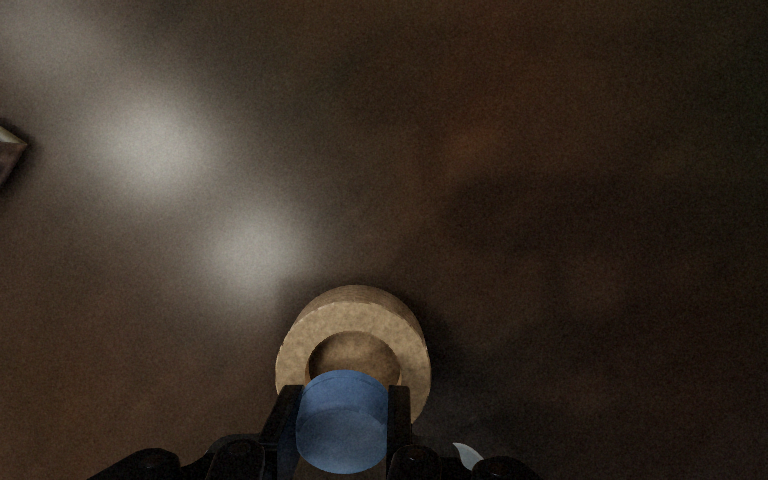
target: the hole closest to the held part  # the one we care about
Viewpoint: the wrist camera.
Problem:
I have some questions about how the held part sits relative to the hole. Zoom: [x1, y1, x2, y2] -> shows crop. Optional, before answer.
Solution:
[250, 250, 440, 440]
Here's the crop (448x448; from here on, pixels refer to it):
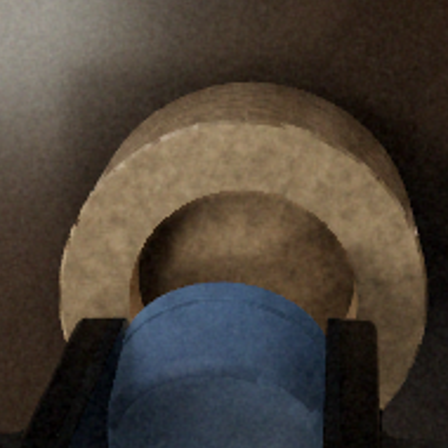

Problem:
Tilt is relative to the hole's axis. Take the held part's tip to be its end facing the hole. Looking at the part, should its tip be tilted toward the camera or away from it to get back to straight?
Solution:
away

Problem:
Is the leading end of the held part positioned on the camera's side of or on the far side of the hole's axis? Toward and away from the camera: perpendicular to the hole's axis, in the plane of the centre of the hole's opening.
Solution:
far side

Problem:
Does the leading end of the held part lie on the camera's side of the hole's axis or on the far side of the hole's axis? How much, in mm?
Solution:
far side, 2 mm

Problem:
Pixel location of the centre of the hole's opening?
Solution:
(243, 300)

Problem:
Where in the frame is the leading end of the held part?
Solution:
(226, 364)

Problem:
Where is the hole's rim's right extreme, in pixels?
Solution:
(356, 316)

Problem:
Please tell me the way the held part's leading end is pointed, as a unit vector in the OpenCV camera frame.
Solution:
[0.02, -0.42, 0.91]

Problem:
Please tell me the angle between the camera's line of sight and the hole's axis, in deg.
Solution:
24°

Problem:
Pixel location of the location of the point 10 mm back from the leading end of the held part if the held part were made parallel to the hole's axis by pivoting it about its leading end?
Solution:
(220, 400)

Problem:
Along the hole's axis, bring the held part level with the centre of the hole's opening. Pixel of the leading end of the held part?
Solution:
(235, 310)
